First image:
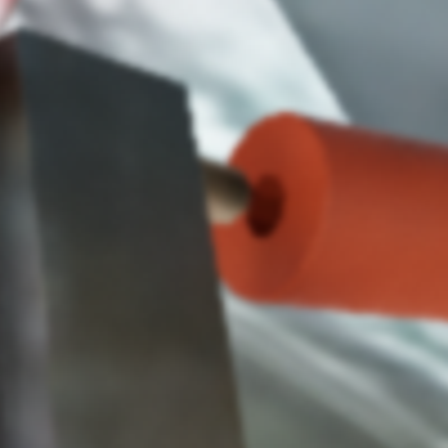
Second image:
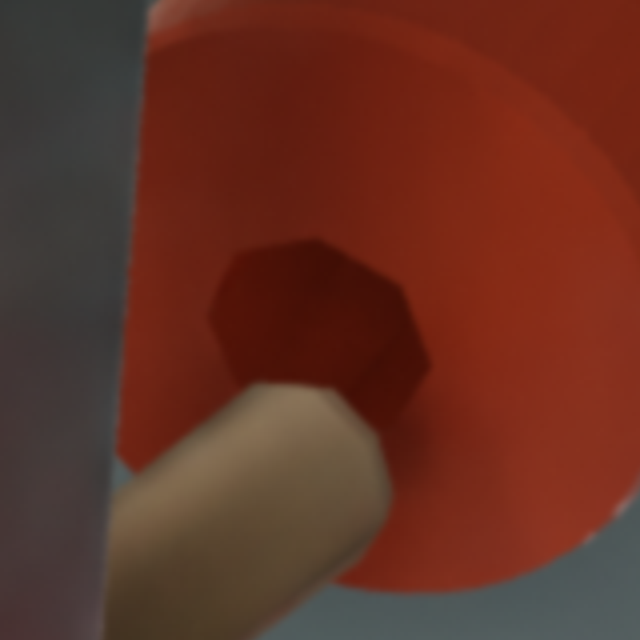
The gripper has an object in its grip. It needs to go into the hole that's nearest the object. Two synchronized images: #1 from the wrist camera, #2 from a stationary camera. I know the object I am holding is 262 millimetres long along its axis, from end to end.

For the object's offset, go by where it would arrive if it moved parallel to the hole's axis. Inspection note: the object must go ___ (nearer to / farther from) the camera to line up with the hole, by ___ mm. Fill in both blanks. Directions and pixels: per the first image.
Nearer to, 2.9 mm

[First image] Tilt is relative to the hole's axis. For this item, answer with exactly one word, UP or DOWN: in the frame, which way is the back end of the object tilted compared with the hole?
UP

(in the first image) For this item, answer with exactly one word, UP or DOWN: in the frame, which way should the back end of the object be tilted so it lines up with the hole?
DOWN

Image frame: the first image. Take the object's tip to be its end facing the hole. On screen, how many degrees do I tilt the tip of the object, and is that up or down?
6.7°, up

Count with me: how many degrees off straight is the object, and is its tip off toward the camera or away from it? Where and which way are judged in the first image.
14.0 degrees, away from the camera.

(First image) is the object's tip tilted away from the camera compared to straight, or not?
yes

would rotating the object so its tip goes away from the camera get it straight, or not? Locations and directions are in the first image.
no
